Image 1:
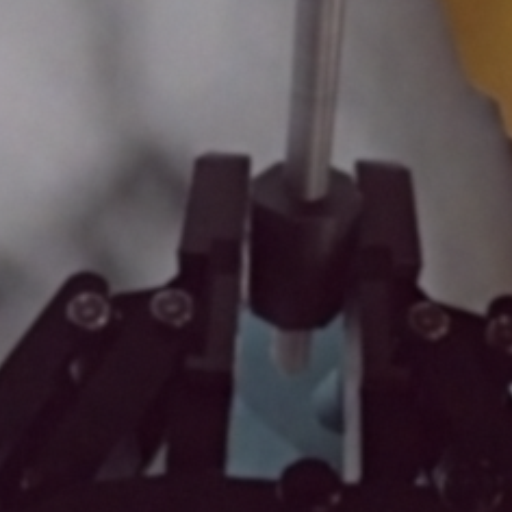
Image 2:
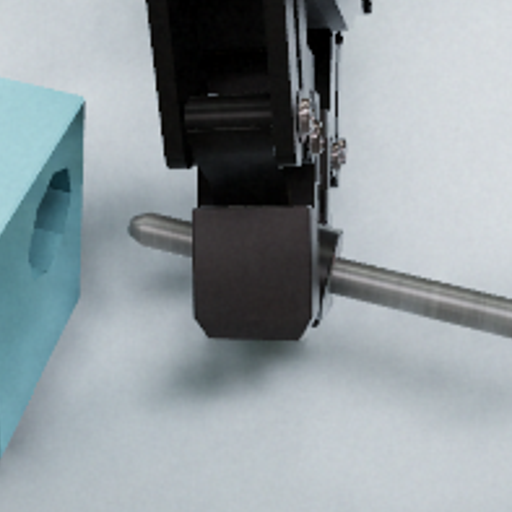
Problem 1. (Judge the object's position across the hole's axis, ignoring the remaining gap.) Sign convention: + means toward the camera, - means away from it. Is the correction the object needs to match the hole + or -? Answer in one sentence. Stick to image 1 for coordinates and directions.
The correction is -.
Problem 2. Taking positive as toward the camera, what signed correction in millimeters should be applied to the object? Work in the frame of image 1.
-2 mm
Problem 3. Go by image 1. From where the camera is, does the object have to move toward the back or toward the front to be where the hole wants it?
back
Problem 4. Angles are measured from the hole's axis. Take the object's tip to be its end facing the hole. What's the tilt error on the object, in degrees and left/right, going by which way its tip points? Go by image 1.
8° left
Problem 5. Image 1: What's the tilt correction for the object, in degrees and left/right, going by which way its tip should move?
8° right
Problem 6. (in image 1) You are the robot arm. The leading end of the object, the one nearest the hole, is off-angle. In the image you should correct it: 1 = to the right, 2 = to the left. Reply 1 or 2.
1
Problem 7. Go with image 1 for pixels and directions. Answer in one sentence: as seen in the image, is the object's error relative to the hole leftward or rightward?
Its error is leftward.
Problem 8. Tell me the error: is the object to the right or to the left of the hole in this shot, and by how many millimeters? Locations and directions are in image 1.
To the left, 12 millimeters
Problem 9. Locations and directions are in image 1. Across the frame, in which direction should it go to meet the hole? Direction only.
right
